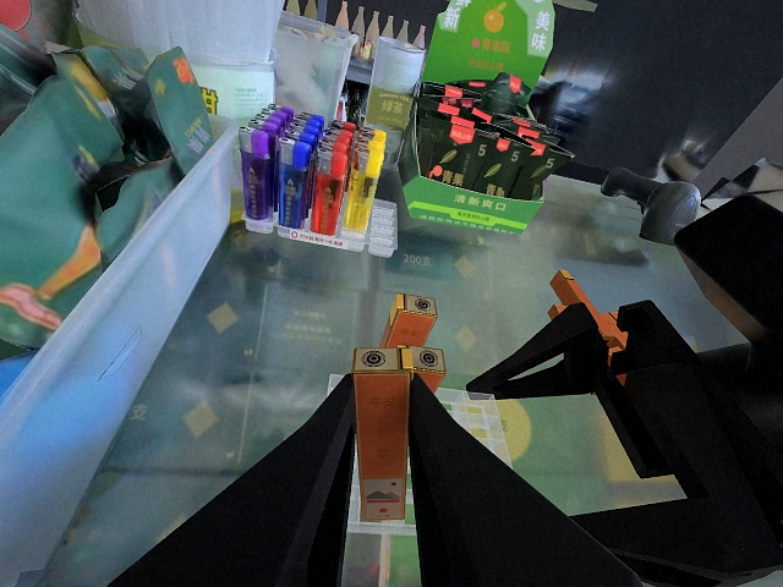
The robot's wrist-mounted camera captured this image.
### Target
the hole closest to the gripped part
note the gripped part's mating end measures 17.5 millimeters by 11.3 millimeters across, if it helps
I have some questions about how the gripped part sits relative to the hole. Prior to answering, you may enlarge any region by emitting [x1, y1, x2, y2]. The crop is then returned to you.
[330, 370, 530, 570]
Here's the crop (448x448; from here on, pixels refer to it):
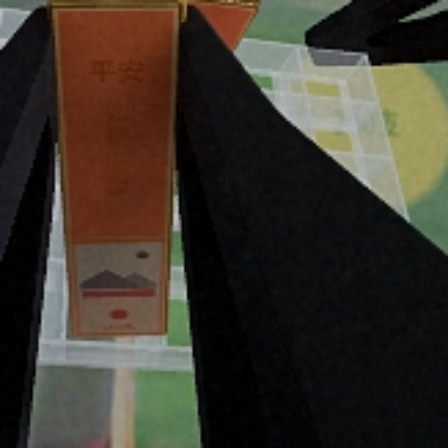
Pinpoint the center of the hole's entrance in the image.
(114, 302)
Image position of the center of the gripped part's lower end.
(119, 306)
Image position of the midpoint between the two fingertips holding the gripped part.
(116, 38)
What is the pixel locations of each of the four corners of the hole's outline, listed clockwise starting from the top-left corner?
(69, 262), (160, 268), (162, 344), (65, 339)
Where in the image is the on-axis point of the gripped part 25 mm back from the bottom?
(118, 225)
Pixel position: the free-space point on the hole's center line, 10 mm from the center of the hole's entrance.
(126, 285)
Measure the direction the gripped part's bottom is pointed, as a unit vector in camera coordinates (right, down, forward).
[-0.01, 0.86, 0.51]
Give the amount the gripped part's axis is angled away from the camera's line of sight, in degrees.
28
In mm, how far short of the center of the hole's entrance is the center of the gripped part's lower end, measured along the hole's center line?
5 mm
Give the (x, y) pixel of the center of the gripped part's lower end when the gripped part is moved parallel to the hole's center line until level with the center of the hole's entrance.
(113, 314)
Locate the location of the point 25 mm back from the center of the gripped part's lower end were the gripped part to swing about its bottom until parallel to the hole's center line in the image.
(152, 258)
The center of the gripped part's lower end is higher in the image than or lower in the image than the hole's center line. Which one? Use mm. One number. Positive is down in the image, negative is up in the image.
2
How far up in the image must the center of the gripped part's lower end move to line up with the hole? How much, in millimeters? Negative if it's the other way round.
2
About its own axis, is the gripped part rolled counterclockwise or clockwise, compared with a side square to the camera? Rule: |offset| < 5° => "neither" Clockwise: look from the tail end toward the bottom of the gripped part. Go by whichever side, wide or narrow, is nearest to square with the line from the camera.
neither
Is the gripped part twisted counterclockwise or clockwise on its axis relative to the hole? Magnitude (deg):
1° clockwise
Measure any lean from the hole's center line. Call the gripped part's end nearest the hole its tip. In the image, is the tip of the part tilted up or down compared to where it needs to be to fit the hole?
down
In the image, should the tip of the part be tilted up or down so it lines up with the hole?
up
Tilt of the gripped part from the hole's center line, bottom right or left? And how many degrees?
13° right
